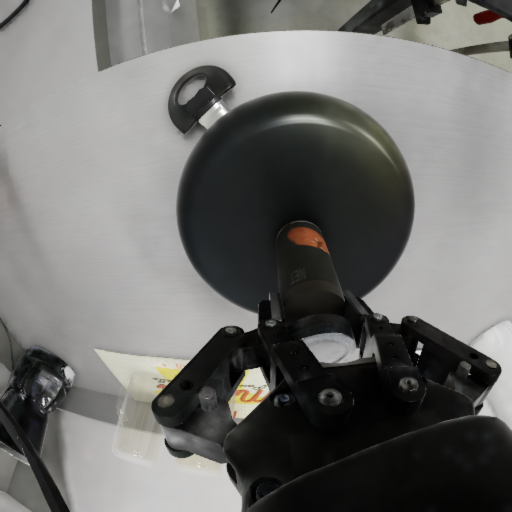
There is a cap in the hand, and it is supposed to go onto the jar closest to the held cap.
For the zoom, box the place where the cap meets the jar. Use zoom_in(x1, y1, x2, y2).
zoom_in(220, 250, 360, 390)
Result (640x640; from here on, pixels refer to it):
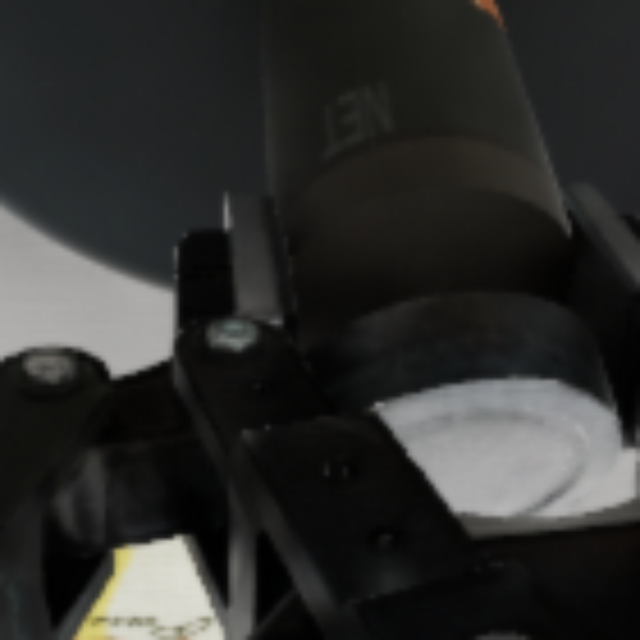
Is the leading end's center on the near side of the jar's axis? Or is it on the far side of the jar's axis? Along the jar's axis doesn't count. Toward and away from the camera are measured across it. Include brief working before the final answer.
Leading end at (439, 391), jar at (430, 305)
Gap along the axis ≈ 11.6 mm
Pushed straight on, it lands at (427, 323)
Its miss has a component of 17.4 px to the far side
Scale that way ≈ 5.15 px/mm
Offset = 17.4 / 5.15 = 3.4 mm
Answer: Far side
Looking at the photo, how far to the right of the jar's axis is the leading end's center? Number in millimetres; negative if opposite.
-0.8
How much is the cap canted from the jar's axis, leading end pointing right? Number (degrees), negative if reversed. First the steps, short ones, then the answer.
Leading end at (439, 391)
10 mm back along its center line: (452, 460)
If it were straight, that would be at (450, 455)
The difference has a component of 1.2 px right
At about 8.44 px/mm, that's 1.2 / 8.44 = 0.1 mm
Its rear end leans asin(0.1 / 10) = 1° that way, so its leading end points left
Answer: -1
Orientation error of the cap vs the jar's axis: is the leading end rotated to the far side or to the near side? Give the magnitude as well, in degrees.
7° to the near side
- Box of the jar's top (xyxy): [274, 189, 582, 404]
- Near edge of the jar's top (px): (409, 190)
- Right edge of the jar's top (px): (584, 272)
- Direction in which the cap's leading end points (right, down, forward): [-0.02, -0.64, 0.77]
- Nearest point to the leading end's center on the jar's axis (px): (443, 373)
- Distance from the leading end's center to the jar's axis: 3.5 mm
